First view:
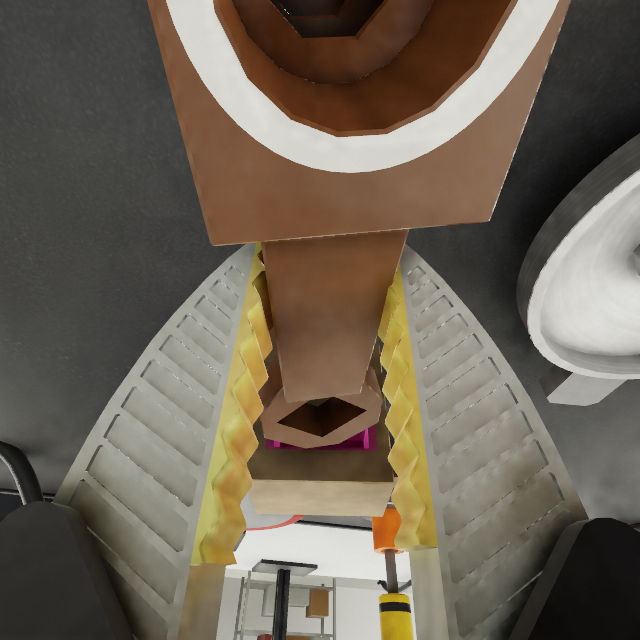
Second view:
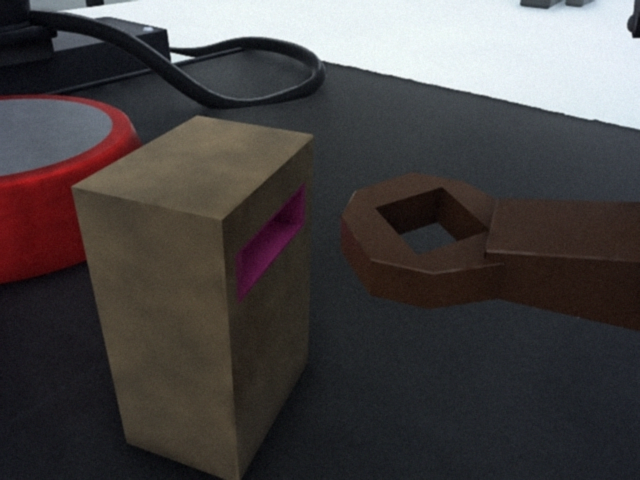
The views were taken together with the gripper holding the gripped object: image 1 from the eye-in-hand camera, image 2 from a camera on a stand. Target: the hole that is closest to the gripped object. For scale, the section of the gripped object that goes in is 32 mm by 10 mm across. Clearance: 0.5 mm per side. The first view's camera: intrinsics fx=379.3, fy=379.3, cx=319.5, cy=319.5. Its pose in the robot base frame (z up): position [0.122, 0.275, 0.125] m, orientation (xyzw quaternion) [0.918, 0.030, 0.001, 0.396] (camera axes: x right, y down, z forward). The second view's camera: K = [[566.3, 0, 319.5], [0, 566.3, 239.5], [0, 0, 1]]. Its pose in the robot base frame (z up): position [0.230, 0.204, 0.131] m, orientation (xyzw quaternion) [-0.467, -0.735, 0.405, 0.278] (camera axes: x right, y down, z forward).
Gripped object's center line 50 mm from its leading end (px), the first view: (318, 319)
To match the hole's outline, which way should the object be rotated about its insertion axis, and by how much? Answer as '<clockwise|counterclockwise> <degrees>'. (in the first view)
clockwise 9.6
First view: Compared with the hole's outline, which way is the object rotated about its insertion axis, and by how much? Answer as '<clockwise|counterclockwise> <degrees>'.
counterclockwise 9.6
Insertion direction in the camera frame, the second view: [-0.94, -0.21, 0.29]
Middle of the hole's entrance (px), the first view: (321, 432)
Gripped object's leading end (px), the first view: (319, 431)
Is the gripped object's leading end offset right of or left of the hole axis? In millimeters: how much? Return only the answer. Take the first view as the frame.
Left, 1 mm
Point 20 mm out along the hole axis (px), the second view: (354, 255)
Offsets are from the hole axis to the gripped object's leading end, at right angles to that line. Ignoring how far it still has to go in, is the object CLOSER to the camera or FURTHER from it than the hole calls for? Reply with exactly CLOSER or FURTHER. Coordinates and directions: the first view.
CLOSER
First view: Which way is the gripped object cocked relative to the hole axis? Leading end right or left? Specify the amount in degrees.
Left, 0.1°
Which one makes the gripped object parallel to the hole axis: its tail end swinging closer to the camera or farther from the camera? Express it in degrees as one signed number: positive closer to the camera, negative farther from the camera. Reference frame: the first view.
-0.3
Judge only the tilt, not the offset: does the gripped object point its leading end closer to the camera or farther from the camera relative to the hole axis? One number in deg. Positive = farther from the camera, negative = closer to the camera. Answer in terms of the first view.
0.3
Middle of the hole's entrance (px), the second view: (274, 237)
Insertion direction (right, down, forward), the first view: [0.01, 0.69, 0.73]
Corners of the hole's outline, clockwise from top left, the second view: (301, 188), (300, 226), (243, 294), (241, 252)
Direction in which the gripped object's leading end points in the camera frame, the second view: [-0.94, -0.20, 0.29]
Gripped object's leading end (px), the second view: (348, 220)
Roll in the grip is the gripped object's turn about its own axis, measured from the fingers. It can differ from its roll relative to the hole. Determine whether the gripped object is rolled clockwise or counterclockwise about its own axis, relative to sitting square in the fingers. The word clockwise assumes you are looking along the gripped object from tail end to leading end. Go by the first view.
Counterclockwise
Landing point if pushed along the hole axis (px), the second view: (274, 205)
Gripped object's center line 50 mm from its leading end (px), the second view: (590, 270)
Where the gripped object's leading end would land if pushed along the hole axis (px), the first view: (320, 455)
